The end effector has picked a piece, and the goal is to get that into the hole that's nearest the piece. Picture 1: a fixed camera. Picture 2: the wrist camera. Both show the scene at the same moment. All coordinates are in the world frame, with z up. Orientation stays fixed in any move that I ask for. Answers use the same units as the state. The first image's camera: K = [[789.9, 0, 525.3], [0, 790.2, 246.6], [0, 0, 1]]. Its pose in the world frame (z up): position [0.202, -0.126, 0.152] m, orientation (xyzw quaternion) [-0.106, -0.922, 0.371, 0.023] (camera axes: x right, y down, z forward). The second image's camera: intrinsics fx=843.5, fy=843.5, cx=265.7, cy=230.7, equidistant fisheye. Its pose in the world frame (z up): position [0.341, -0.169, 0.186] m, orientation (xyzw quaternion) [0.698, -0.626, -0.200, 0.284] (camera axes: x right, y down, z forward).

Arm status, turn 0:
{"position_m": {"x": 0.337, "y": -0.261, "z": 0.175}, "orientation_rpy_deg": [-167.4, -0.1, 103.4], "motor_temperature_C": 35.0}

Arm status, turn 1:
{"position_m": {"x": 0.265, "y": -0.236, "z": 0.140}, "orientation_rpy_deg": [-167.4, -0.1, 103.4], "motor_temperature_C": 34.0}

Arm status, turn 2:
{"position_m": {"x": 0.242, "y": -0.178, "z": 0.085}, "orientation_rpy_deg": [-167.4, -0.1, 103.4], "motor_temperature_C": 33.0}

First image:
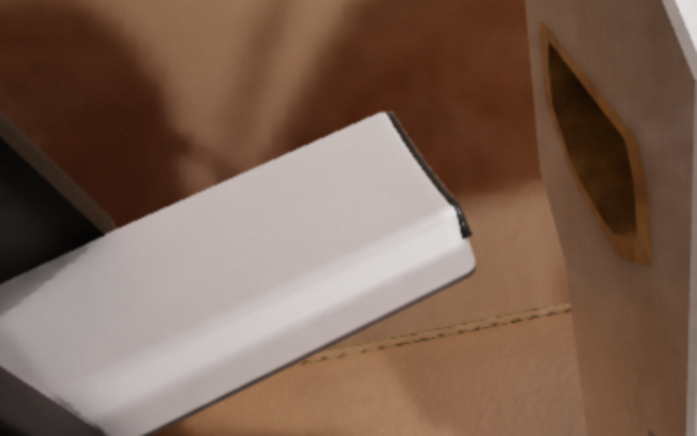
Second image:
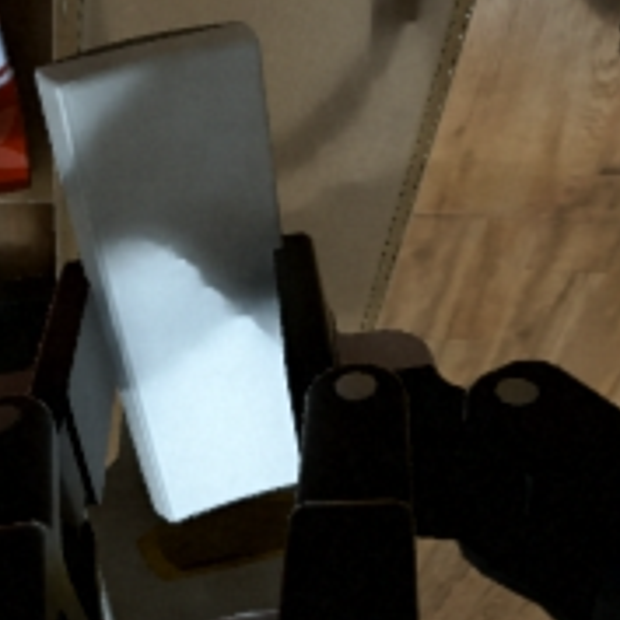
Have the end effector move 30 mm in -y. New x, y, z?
{"x": 0.242, "y": -0.208, "z": 0.085}
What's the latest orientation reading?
[-167.4, -0.1, 103.4]
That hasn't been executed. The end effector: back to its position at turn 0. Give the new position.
{"x": 0.337, "y": -0.261, "z": 0.175}
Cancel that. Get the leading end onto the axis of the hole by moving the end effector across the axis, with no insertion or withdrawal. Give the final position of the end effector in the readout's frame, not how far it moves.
{"x": 0.242, "y": -0.181, "z": 0.084}
